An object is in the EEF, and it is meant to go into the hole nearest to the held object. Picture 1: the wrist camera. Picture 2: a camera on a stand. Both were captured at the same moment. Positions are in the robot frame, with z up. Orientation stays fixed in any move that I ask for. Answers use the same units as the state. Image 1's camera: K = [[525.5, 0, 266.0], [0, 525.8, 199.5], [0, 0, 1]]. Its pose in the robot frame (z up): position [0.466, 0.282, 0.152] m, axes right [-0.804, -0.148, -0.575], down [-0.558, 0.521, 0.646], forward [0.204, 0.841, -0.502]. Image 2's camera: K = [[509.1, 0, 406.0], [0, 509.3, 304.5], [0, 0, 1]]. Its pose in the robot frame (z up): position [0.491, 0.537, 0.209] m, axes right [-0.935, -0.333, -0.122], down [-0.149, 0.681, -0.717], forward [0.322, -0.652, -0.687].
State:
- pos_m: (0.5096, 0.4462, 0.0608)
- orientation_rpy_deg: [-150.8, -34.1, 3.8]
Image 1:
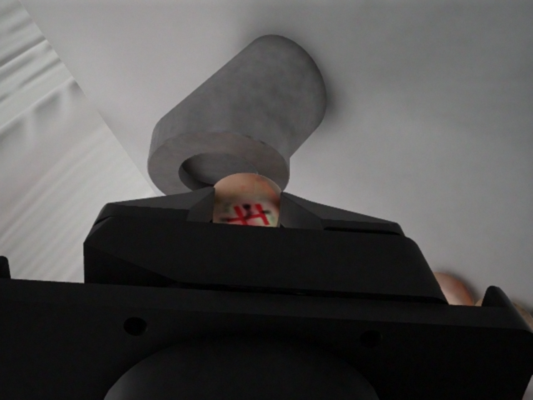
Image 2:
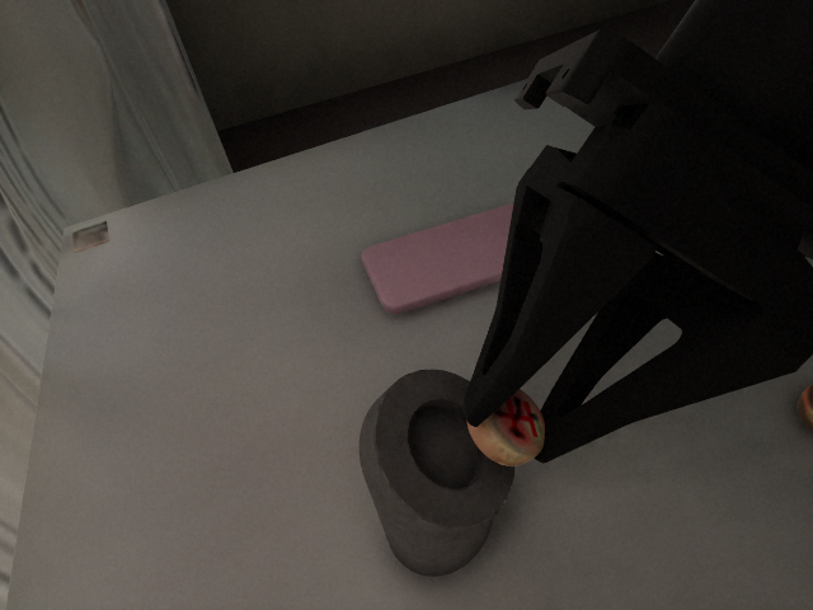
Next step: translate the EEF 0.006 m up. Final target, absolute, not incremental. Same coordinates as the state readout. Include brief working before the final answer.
Now at (0.5096, 0.4462, 0.0608)
Move by (0.0000, 0.0000, 0.0060)
x: 0.5096 + 0.0000 = 0.5096
y: 0.4462 + 0.0000 = 0.4462
z: 0.0608 + 0.0060 = 0.0668
Answer: (0.5096, 0.4462, 0.0668)
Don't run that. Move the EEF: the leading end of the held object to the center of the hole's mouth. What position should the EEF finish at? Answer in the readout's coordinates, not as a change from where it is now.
(0.5249, 0.4530, 0.0573)
